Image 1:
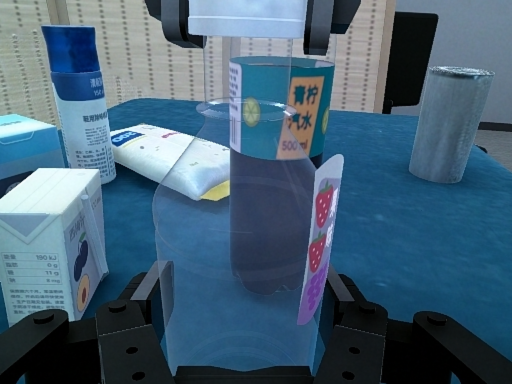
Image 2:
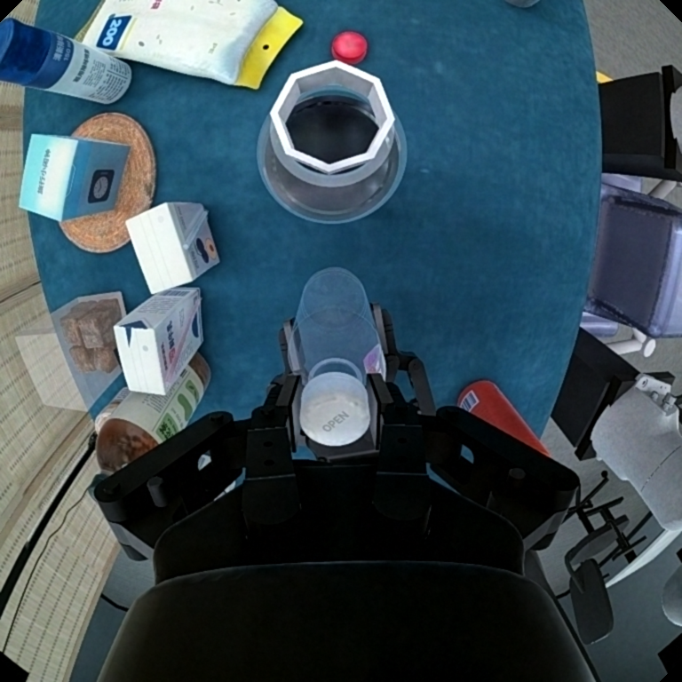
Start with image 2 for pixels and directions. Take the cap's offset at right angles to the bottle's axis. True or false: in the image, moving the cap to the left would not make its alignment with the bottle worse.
False
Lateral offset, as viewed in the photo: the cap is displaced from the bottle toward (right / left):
Left
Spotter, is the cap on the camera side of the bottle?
Yes
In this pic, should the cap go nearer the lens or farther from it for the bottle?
Farther
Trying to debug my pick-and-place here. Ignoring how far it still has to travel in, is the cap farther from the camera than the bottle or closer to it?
Closer
